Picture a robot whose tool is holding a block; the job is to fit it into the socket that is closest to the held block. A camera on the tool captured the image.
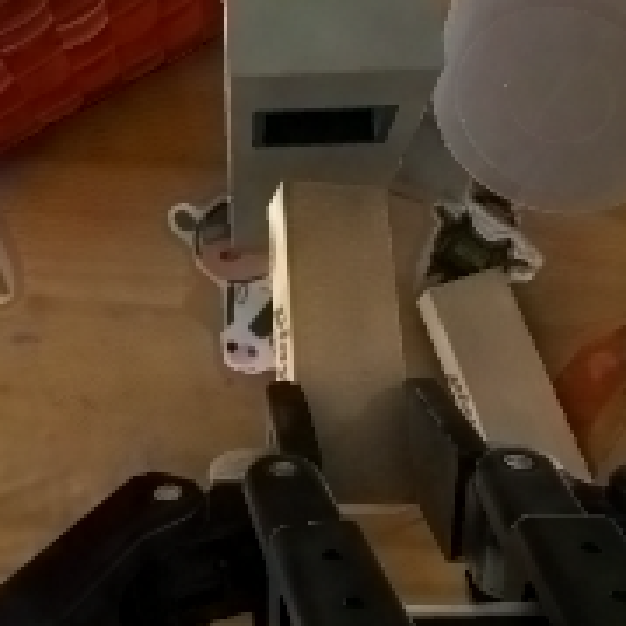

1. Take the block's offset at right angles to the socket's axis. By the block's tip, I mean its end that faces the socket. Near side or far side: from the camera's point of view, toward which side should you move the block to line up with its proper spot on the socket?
Near side

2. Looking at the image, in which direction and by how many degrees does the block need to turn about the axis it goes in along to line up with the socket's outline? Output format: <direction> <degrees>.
counterclockwise 12.0

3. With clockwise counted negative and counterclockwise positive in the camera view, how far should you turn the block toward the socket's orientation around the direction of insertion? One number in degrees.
+12.0°

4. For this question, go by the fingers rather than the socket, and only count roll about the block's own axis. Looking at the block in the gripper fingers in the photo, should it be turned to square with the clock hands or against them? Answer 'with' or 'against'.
against

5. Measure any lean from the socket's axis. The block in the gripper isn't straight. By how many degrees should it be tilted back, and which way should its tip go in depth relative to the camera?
7.9°, tip toward the camera
